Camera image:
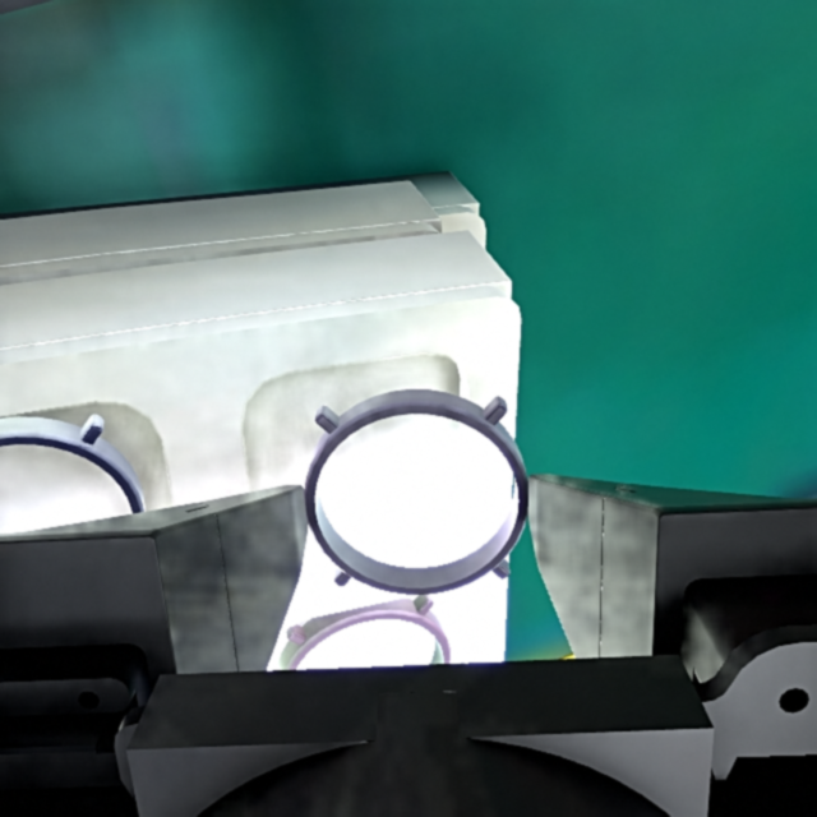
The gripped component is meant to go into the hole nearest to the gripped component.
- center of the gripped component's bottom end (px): (416, 486)
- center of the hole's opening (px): (361, 465)
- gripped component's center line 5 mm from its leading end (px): (416, 499)
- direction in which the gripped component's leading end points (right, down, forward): [0.01, -0.43, 0.90]
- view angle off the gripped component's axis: 31°
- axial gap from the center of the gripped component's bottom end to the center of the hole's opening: 13.4 mm
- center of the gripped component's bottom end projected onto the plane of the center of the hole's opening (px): (399, 452)
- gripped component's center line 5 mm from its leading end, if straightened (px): (423, 500)

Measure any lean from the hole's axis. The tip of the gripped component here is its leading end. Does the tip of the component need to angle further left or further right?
Further left

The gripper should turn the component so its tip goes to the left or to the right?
So the tip goes to the left.

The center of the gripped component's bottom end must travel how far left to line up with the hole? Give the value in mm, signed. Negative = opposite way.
8.9

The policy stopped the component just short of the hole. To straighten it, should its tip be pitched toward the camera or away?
Its tip should be pitched toward the camera.
